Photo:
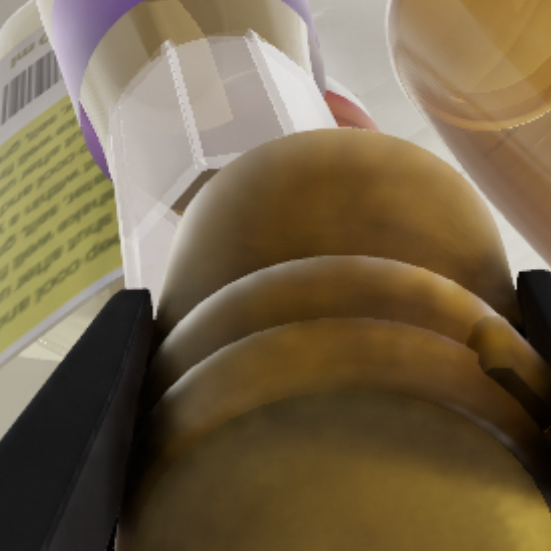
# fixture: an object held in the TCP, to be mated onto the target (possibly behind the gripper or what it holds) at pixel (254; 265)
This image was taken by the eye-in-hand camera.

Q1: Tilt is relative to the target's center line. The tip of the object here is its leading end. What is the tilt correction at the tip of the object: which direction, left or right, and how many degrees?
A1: Left, 13°
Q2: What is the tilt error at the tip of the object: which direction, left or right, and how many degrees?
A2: Right, 13°
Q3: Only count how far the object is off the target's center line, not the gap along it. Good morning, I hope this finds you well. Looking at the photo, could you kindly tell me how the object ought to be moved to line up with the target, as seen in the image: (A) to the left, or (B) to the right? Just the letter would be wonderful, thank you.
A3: A
